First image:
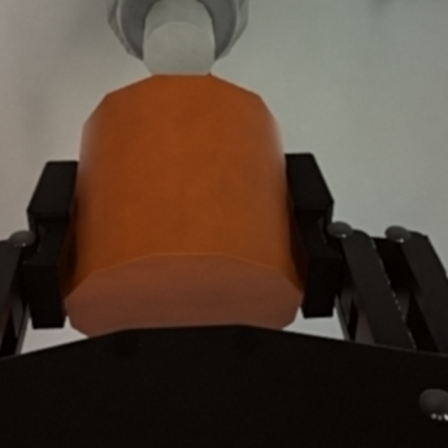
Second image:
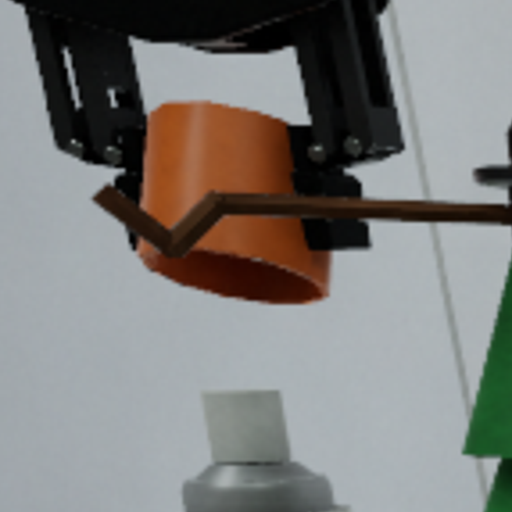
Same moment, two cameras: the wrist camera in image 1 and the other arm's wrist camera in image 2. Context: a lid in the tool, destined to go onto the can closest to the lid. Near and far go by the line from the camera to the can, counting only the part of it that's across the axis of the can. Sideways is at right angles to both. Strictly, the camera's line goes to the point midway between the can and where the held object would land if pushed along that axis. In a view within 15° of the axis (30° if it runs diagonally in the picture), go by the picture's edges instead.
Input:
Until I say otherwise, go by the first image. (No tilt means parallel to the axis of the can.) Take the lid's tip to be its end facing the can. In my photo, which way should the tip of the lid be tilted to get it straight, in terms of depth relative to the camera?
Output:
Away from the camera
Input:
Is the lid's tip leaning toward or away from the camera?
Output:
It's leaning toward the camera.
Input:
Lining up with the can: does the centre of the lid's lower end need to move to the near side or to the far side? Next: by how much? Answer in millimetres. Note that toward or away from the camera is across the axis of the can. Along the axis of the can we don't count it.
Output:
6.7 mm to the near side
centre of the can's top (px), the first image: (179, 55)
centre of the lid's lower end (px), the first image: (182, 141)
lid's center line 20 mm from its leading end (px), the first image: (183, 218)
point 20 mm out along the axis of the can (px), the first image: (179, 92)
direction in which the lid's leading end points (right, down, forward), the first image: [-0.05, -0.76, 0.64]
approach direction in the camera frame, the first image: [-0.07, -0.51, 0.86]
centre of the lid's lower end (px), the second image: (237, 277)
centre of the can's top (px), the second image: (240, 389)
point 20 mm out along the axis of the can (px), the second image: (227, 315)
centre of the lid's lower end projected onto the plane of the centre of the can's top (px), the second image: (256, 389)
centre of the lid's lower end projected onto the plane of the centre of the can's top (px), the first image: (181, 79)
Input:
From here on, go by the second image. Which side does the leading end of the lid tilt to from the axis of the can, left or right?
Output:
left
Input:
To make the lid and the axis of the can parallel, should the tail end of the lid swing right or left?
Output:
left
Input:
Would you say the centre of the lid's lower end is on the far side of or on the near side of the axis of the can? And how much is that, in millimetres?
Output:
5.6 mm to the far side
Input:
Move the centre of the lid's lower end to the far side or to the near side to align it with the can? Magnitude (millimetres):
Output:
5.6 mm to the near side
